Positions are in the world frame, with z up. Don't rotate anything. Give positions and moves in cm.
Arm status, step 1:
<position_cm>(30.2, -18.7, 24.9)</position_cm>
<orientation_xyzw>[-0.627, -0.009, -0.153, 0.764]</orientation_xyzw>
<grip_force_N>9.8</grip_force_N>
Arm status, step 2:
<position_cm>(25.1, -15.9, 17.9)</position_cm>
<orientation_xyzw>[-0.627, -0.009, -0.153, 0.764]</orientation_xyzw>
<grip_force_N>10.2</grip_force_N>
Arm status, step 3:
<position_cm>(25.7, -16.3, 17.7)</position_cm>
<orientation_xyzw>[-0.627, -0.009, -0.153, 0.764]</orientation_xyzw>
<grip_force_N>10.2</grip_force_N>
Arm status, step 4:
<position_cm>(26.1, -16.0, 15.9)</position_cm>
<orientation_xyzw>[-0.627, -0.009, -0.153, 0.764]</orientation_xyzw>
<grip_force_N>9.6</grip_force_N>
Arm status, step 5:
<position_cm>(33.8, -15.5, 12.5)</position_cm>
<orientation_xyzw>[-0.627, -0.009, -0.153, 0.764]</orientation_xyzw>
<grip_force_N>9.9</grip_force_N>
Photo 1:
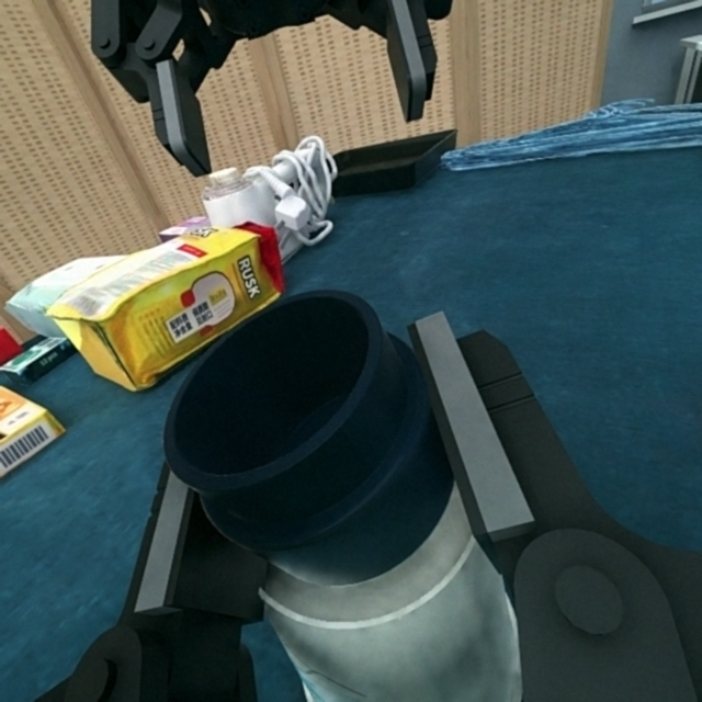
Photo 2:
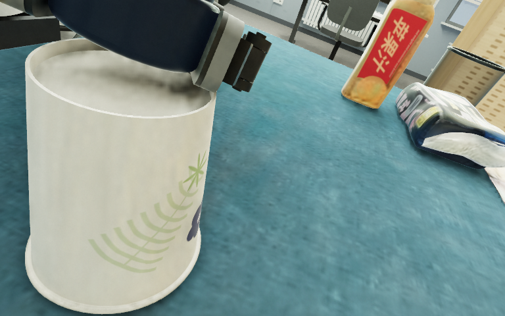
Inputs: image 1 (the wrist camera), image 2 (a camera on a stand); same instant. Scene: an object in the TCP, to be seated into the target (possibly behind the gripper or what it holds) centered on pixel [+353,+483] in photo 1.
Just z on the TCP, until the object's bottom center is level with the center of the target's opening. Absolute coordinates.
(33.8, -15.5, 11.7)
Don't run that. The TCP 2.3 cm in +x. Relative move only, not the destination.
(2.3, 0.0, 0.0)
